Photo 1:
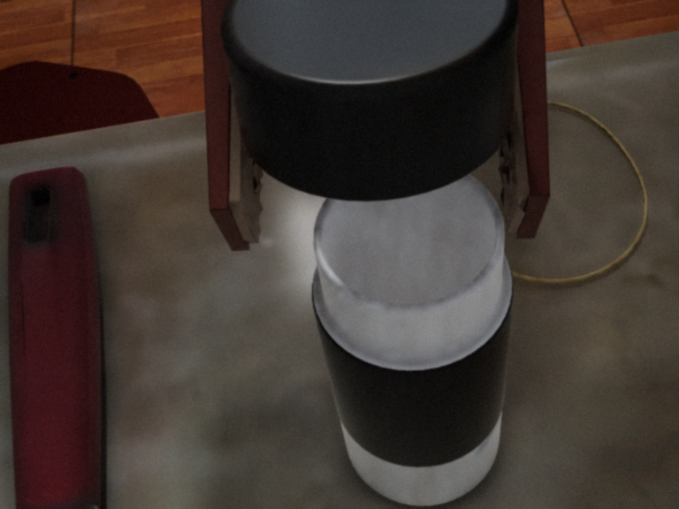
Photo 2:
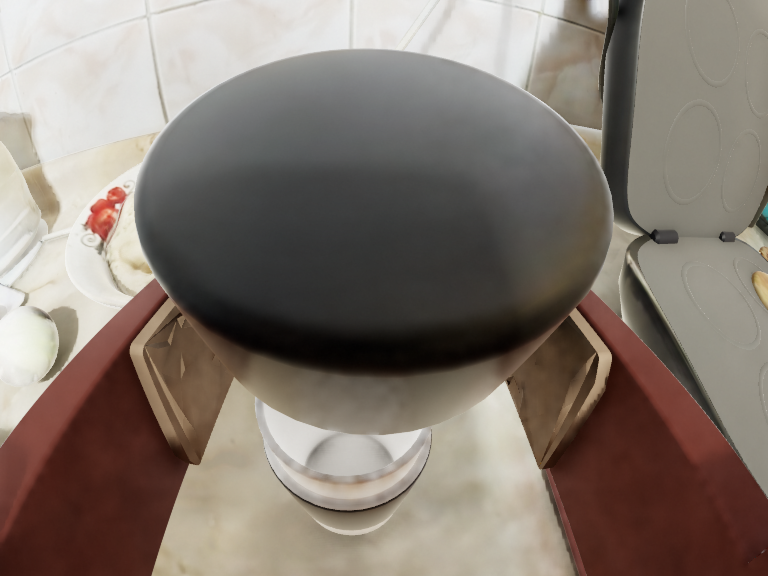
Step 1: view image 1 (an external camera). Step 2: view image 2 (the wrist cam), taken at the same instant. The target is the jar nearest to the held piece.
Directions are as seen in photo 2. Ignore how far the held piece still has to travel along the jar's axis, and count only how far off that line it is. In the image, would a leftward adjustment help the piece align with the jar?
Yes
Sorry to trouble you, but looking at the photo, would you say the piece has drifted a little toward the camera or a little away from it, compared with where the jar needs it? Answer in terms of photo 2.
away
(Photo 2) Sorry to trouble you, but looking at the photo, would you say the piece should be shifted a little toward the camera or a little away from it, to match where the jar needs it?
toward
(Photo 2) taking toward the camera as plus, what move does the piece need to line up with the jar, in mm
+1.4 mm
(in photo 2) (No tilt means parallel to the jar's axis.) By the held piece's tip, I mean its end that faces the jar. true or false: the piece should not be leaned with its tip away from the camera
true
